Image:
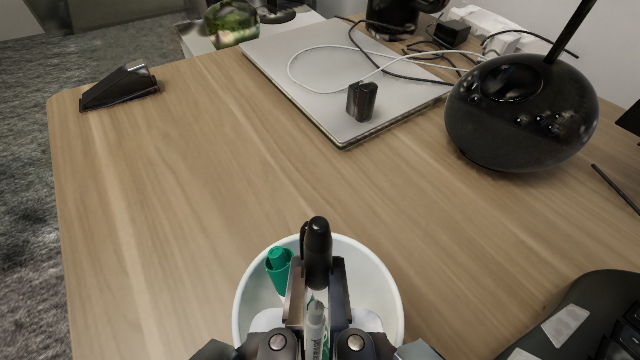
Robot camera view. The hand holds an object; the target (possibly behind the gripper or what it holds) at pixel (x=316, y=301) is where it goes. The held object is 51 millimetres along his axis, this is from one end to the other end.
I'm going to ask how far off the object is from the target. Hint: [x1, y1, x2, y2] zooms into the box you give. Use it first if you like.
[270, 240, 370, 340]
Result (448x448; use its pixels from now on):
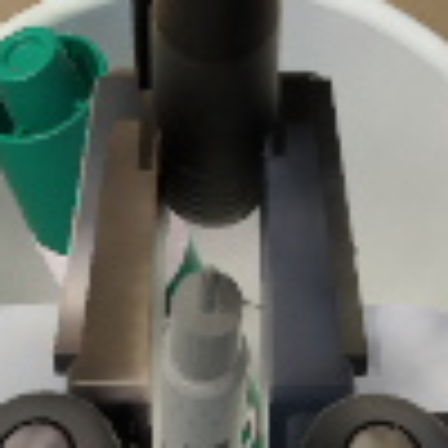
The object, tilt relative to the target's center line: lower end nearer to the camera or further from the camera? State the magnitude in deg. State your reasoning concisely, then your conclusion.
If it were straight, the object would be seen about 20° from end-on
It's seen about 21° from end-on
Its back end leans 21 - 20 = 1° further from the camera, so its lower end points nearer to the camera
So: nearer, 1°
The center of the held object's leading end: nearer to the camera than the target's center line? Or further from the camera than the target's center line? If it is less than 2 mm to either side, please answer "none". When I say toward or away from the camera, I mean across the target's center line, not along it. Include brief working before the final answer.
Lower end at [213, 169], target at [209, 274]
Gap along the axis ≈ 25.9 mm
Pushed straight on, it lands at [209, 246]
Its miss has a component of 27.2 px further from the camera
Scale that way ≈ 8.59 px/mm
Offset = 27.2 / 8.59 = 3.2 mm
So: further
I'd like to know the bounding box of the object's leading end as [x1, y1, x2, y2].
[155, 113, 271, 228]
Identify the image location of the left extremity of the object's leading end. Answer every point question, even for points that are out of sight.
[155, 166]
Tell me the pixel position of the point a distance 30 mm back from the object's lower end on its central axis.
[214, 42]
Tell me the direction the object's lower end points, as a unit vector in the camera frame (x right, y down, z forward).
[-0.01, 0.63, 0.77]
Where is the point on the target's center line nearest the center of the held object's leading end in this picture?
[213, 199]
